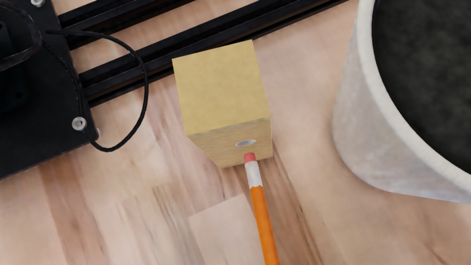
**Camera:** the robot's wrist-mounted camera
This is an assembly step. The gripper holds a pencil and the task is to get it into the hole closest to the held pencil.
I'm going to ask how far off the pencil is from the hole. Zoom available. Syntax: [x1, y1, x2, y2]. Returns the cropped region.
[200, 120, 300, 220]
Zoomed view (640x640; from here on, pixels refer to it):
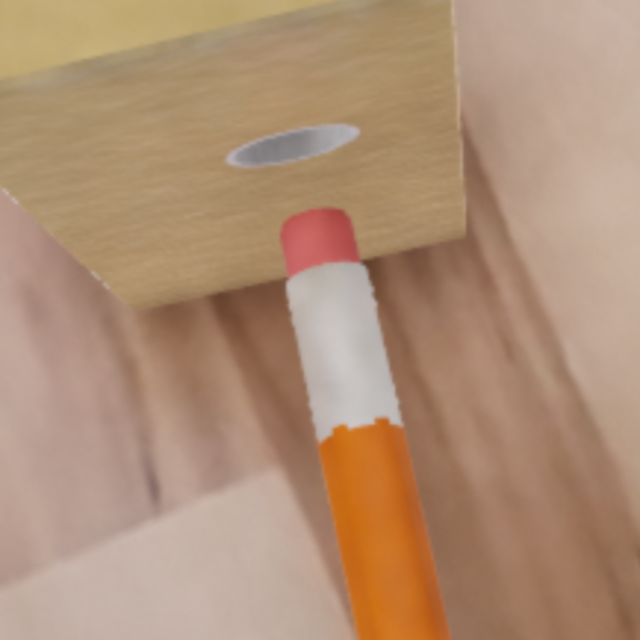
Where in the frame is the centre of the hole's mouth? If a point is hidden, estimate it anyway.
[292, 146]
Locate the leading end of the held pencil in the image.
[313, 217]
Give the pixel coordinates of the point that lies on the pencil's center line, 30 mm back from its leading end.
[388, 564]
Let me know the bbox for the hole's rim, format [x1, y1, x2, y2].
[232, 127, 353, 164]
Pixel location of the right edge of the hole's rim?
[353, 132]
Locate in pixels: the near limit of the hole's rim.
[289, 132]
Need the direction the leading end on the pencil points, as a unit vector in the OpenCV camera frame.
[-0.18, -0.89, 0.41]
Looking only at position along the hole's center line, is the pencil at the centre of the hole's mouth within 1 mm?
no
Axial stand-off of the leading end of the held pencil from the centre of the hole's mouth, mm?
6.5 mm
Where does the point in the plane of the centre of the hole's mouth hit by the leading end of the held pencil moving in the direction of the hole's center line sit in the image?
[297, 144]
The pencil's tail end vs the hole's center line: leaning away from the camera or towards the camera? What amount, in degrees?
towards, 10°
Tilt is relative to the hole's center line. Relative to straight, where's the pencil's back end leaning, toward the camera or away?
It's leaning toward the camera.
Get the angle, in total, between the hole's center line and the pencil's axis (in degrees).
10°
